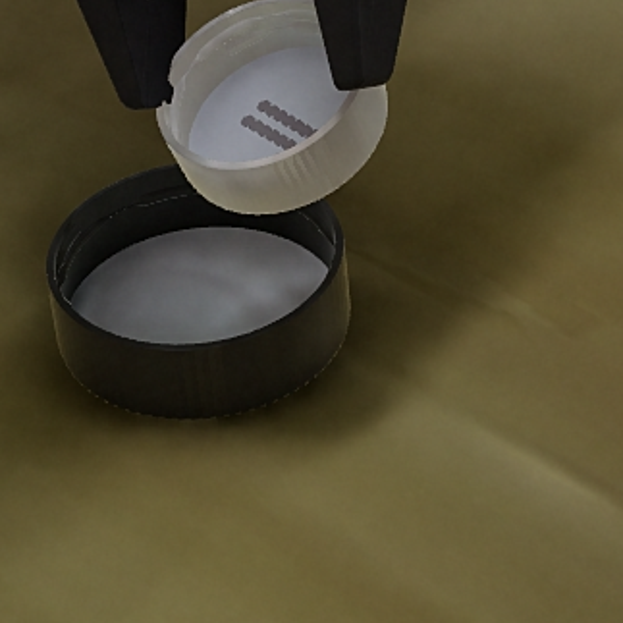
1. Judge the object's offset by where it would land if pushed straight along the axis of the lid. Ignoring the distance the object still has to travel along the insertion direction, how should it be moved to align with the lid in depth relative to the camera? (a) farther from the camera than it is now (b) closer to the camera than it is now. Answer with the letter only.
a
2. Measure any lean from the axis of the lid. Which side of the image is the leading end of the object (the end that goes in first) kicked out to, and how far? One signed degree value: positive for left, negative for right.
-15°
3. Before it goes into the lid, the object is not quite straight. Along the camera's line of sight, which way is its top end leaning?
Toward the camera
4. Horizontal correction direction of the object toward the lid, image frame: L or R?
L
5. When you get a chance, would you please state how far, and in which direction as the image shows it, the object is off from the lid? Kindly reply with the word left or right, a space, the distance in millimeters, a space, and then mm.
right 14.9 mm
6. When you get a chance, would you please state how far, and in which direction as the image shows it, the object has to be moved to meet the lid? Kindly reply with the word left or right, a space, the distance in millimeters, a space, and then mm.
left 14.9 mm
